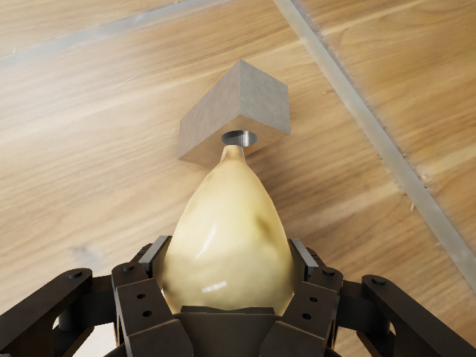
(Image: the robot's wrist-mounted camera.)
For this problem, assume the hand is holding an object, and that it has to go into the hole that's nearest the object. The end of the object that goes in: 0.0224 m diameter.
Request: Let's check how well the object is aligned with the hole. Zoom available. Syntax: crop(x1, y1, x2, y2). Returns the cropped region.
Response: crop(170, 120, 360, 310)
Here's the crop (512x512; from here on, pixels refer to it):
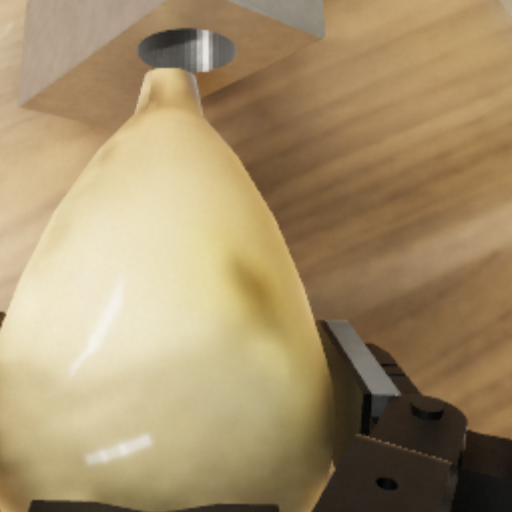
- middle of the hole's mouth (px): (186,52)
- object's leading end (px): (170,74)
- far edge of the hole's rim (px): (186,72)
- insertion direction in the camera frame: [0.01, -0.96, 0.29]
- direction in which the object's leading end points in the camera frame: [0.03, -0.96, 0.29]
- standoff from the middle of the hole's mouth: 5.1 mm
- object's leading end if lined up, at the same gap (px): (186,72)
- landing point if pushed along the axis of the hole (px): (170,54)
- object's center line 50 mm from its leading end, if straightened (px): (167,290)
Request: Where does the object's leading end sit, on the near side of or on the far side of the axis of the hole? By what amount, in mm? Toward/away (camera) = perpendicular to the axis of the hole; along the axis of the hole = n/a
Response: far side, 1.4 mm
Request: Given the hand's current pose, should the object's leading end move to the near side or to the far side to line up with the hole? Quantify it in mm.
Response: near side, 1.4 mm
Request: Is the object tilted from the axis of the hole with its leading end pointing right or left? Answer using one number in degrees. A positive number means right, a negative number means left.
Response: +1.2
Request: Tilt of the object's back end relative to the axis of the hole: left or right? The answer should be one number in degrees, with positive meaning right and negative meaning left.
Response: -1.2
